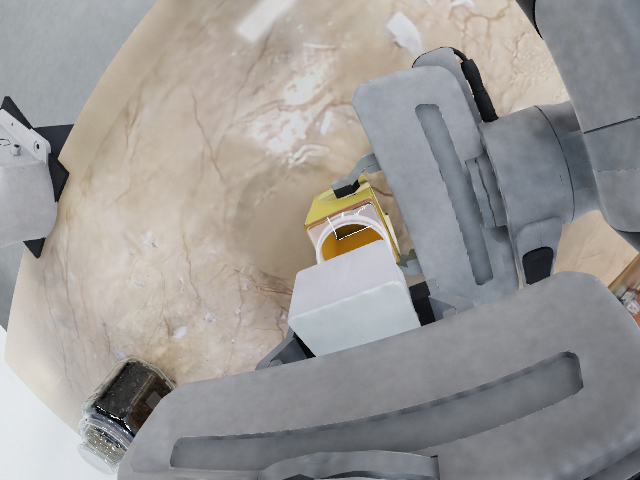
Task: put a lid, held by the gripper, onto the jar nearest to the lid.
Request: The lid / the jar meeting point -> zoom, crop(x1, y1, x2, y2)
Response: crop(250, 150, 460, 360)
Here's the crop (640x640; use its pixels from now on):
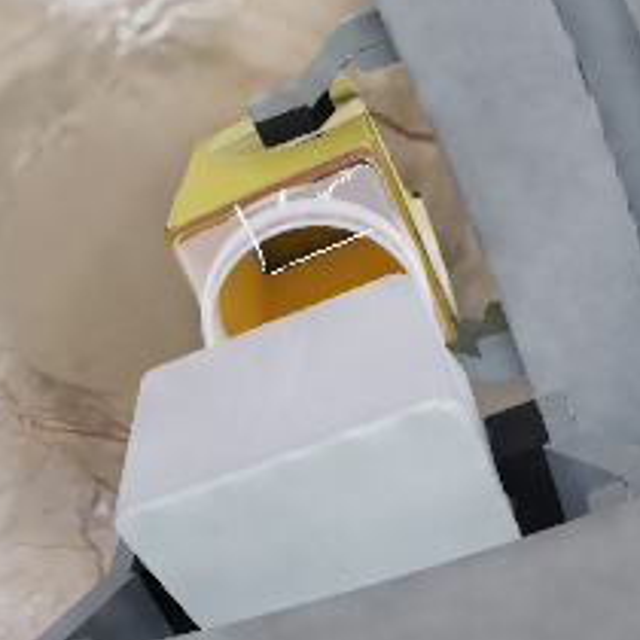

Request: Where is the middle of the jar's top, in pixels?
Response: (317,328)

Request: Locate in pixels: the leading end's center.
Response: (325,423)

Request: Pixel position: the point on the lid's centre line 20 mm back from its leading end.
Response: (336,504)

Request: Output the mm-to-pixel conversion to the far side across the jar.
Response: 4.4

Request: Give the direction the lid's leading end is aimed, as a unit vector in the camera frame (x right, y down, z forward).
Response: [0.00, -0.56, 0.83]

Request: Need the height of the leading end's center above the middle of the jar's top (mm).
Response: 34.3

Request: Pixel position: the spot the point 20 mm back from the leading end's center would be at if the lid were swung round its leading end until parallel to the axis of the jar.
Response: (330,480)

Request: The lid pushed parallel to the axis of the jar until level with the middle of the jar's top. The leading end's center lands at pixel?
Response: (318,348)

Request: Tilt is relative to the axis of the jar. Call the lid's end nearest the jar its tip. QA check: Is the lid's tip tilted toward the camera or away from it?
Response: The tip is tilted 14.9° toward the camera.

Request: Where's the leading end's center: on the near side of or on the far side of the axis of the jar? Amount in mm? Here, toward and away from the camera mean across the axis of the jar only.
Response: 4.6 mm to the far side

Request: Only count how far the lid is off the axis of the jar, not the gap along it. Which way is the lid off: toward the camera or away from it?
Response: Away from the camera, 4.6 mm.
